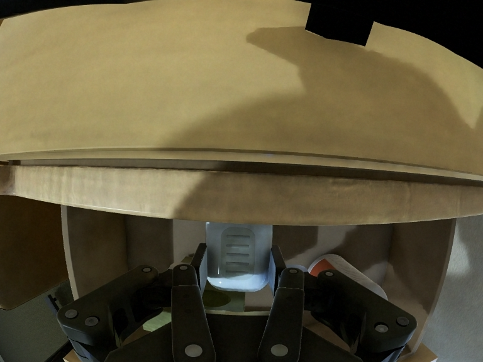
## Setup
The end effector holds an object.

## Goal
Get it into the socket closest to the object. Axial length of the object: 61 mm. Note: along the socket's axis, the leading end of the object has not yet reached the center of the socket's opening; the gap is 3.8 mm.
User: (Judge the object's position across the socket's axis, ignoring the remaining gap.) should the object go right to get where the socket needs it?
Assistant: no
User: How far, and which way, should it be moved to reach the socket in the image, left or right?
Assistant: 28.6 mm left
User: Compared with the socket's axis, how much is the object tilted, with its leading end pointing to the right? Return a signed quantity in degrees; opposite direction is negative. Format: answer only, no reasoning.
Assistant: 1
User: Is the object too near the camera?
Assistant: No
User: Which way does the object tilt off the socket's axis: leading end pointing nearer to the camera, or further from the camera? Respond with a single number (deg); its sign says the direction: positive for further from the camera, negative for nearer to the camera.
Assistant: -4
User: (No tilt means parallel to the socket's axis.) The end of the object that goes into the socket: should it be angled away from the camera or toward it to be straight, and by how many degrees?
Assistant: Away from the camera, 4°
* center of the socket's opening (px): (197, 296)
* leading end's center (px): (237, 290)
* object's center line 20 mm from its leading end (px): (238, 265)
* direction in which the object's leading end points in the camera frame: [-0.03, 1.00, -0.08]
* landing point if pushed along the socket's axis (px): (237, 294)
